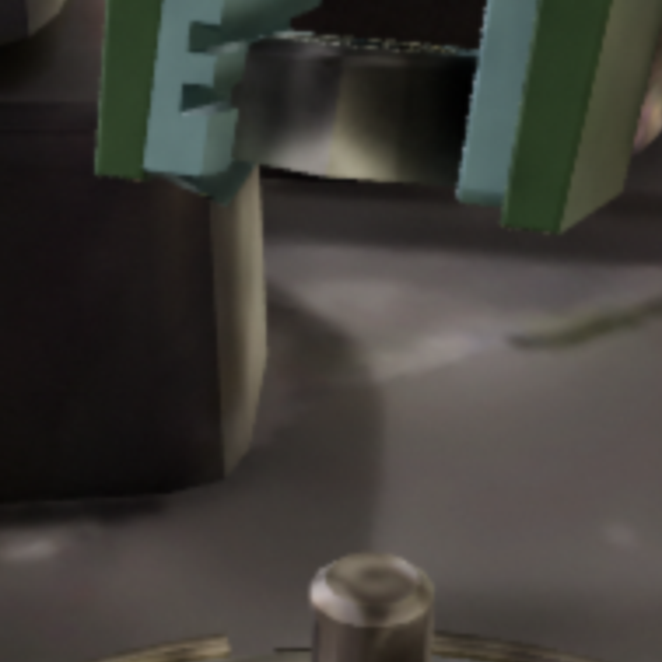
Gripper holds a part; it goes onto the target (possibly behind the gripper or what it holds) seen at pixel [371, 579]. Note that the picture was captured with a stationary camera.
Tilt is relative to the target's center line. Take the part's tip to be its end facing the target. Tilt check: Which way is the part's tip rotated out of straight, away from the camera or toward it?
The tip is rotated 23° toward the camera.

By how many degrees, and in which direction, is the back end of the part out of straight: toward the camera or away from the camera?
23°, away from the camera

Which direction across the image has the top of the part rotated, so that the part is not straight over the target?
Right

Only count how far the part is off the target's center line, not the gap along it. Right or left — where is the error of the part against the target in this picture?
Left

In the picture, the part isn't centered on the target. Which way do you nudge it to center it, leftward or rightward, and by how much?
Rightward, 1.1 mm

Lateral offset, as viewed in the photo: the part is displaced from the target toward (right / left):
Left
